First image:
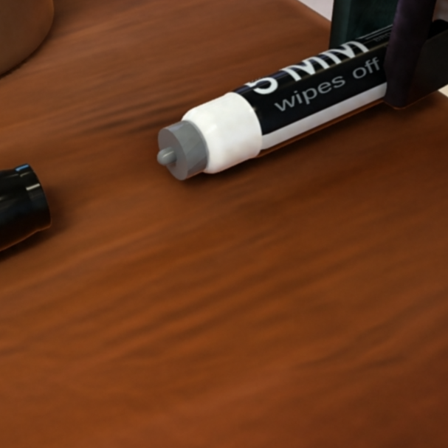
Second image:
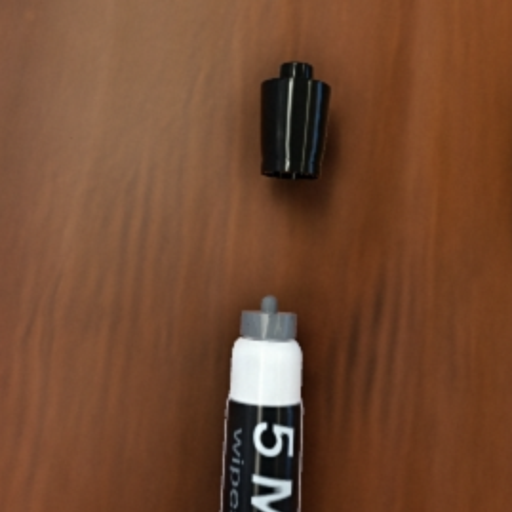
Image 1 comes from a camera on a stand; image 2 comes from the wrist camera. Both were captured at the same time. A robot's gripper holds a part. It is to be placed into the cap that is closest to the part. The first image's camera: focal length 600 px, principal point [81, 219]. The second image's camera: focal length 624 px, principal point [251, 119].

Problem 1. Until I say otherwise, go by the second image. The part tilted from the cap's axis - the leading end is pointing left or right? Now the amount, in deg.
1° left

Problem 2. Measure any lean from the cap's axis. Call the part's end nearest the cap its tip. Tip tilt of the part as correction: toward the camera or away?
As correction, the tip should be tilted 2° toward the camera.

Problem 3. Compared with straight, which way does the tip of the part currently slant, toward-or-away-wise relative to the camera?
Away from the camera
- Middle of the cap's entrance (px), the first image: [38, 194]
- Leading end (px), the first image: [158, 160]
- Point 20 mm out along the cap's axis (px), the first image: [117, 165]
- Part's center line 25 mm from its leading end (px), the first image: [246, 122]
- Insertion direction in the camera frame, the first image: [-0.90, 0.35, -0.24]
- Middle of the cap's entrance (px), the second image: [290, 176]
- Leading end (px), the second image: [269, 295]
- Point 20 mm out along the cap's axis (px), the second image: [285, 258]
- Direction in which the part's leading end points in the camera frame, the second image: [0.05, -0.97, 0.24]
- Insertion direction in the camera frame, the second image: [0.07, -0.98, 0.20]
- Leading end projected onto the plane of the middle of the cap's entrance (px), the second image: [277, 175]
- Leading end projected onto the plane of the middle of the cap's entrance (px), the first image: [43, 203]
